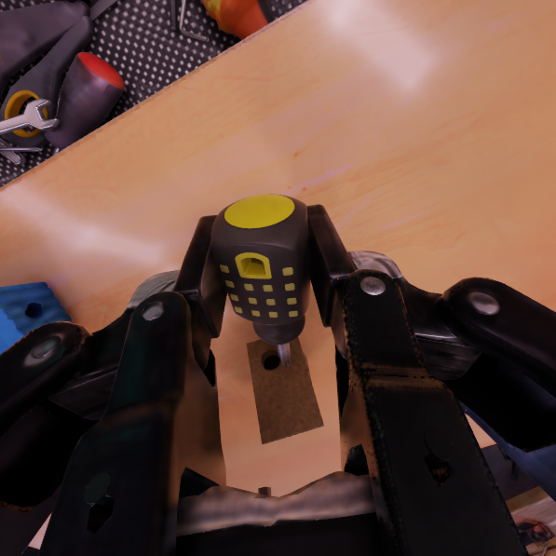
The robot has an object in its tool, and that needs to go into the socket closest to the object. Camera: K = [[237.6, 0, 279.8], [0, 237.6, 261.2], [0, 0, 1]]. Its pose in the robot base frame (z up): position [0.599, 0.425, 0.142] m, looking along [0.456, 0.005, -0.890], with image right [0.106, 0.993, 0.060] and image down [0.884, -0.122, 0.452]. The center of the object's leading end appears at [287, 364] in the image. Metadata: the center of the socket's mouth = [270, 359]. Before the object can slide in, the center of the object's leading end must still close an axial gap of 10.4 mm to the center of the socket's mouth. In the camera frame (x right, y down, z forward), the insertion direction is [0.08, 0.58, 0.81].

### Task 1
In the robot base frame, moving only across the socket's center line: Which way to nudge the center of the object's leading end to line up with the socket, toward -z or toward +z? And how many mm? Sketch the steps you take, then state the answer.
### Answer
Move to the right ≈ -10.6 mm, along [0.03, 0.99, 0.10]
Move toward the bottom of the picture ≈ -5.4 mm, along [0.45, -0.10, 0.89]
z: -10.6 × 0.1 + -5.4 × 0.89 = -5.9 mm
So: -z, 5.9 mm
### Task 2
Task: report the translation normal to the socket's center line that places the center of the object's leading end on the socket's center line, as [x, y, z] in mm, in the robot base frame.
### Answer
[-2.8, -10.0, -5.8]
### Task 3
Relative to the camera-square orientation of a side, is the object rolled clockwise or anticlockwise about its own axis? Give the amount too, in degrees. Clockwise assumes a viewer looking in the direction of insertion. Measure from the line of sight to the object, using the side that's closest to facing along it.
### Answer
clockwise, 7°
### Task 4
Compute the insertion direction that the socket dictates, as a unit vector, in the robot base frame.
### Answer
[0.89, 0.02, -0.45]
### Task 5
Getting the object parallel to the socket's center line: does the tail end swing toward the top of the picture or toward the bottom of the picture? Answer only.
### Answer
down
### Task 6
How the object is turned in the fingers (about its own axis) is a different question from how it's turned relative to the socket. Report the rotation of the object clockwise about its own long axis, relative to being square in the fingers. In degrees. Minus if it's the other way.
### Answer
4
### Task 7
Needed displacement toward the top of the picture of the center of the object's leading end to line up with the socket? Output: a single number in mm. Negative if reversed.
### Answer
5.4
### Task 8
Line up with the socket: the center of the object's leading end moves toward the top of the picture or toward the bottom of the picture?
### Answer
up
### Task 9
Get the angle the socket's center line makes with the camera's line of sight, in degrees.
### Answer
15°
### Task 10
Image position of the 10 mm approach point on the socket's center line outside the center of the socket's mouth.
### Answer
[268, 355]
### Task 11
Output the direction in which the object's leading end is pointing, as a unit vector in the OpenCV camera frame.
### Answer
[0.10, 0.76, 0.64]
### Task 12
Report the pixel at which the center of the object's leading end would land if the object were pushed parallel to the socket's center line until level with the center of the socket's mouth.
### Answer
[288, 368]
